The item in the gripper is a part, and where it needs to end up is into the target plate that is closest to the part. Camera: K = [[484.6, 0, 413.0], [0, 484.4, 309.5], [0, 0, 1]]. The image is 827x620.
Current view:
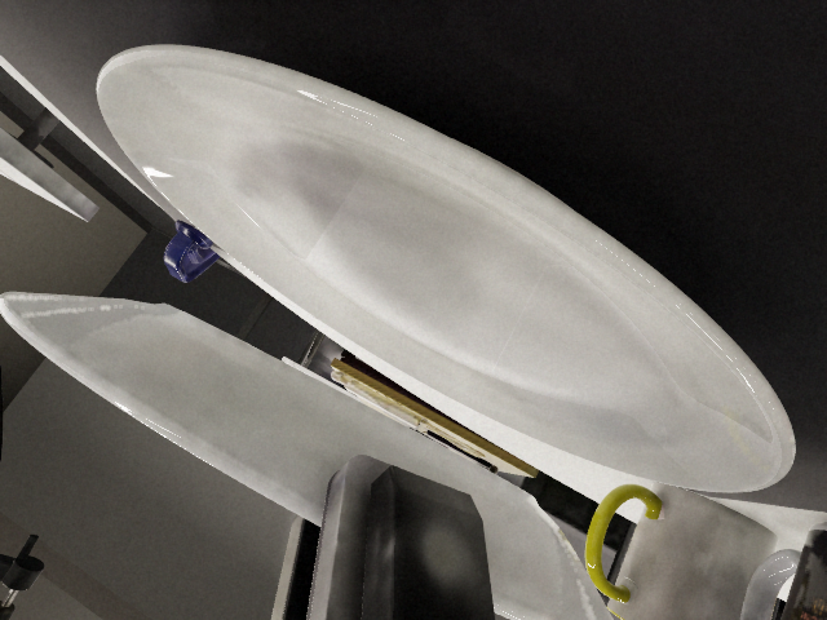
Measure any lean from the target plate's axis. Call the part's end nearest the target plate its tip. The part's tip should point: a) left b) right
b
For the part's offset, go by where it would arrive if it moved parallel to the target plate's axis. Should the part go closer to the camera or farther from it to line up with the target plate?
Farther
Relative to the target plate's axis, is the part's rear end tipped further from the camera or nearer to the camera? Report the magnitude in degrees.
Further, 0.8 deg
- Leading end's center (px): [350, 402]
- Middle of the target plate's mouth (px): [399, 318]
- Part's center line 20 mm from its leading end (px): [321, 457]
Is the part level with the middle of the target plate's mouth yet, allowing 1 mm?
No
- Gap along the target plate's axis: 37.7 mm
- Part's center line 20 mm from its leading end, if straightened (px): [319, 457]
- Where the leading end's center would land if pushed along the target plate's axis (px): [404, 308]
